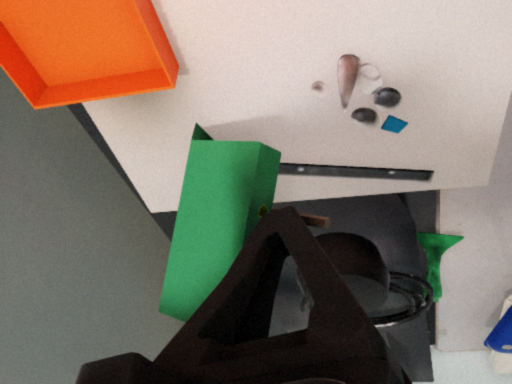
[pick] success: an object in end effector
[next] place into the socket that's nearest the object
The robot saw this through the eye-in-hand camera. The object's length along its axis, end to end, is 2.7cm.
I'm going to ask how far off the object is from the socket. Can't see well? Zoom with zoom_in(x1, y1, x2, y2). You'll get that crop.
zoom_in(220, 140, 350, 270)
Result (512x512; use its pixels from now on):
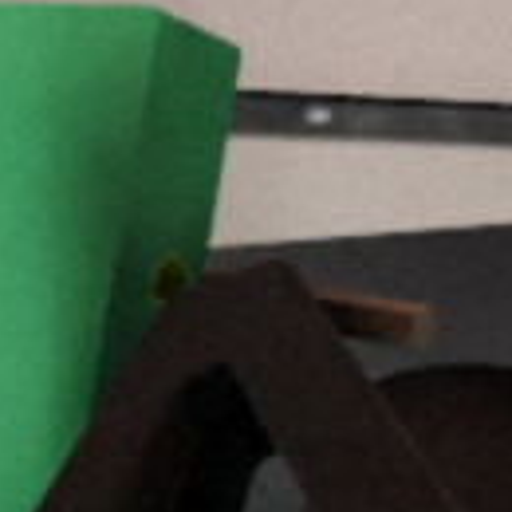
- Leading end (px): (209, 290)
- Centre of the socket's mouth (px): (169, 282)
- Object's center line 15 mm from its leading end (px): (323, 310)
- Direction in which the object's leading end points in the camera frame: [-0.73, -0.10, 0.68]
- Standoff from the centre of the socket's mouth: 8 mm
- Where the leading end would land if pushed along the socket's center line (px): (149, 281)
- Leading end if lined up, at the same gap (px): (229, 291)
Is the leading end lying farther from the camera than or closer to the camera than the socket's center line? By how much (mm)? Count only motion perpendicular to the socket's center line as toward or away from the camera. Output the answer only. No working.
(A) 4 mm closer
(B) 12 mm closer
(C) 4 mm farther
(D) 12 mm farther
A
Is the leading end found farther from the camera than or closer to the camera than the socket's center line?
Closer
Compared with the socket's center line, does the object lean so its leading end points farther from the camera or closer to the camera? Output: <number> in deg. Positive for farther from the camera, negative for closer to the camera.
7
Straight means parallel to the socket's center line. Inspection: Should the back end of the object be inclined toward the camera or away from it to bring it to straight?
The back end should be inclined 7° away from the camera.
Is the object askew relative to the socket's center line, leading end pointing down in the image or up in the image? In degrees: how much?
1° up
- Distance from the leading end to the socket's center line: 4 mm
